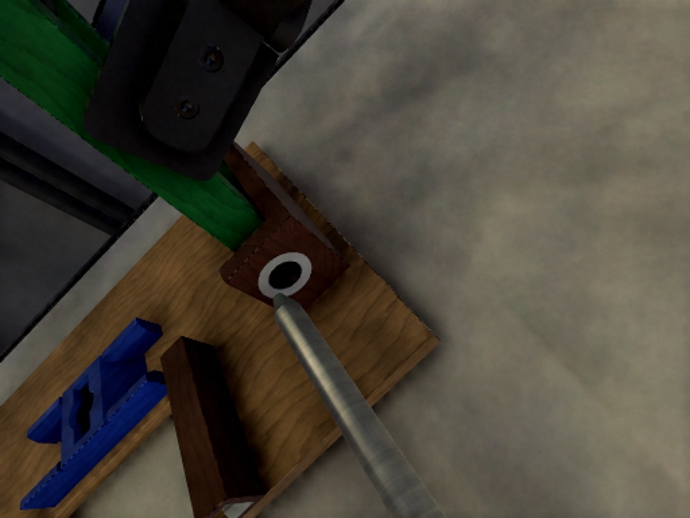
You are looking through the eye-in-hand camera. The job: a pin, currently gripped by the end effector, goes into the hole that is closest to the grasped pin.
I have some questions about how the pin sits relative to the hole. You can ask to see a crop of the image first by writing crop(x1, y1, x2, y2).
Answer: crop(180, 230, 360, 410)
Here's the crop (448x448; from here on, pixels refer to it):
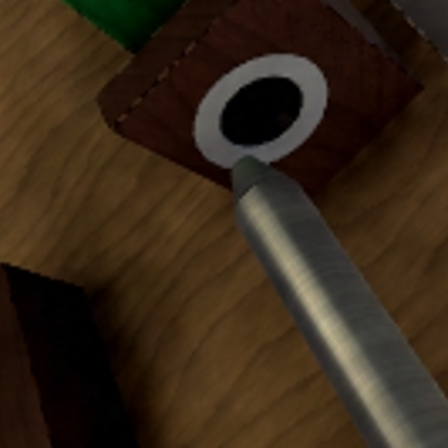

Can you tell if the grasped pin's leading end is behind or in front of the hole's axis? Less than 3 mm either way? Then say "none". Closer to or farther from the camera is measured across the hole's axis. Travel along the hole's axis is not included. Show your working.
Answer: Leading end at [243, 165], hole at [262, 112]
Gap along the axis ≈ 14.0 mm
Pushed straight in, it lands at [204, 101]
Its miss has a component of 39.8 px toward the viewer
Scale that way ≈ 4.97 px/mm
Offset = 39.8 / 4.97 = 8.0 mm
=> In front

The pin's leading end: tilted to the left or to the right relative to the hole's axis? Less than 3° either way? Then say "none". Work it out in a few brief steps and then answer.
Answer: Leading end at [243, 165]
30 mm back along its center line: [355, 340]
If it were straight, that would be at [351, 342]
The difference has a component of 4.7 px to the right
At about 9.49 px/mm, that's 4.7 / 9.49 = 0.5 mm
Its tail end leans asin(0.5 / 30) = 1° that way, so its leading end points to the left
=> none

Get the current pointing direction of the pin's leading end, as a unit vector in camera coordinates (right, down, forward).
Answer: [-0.52, -0.56, 0.64]

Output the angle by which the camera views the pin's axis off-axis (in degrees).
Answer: 48
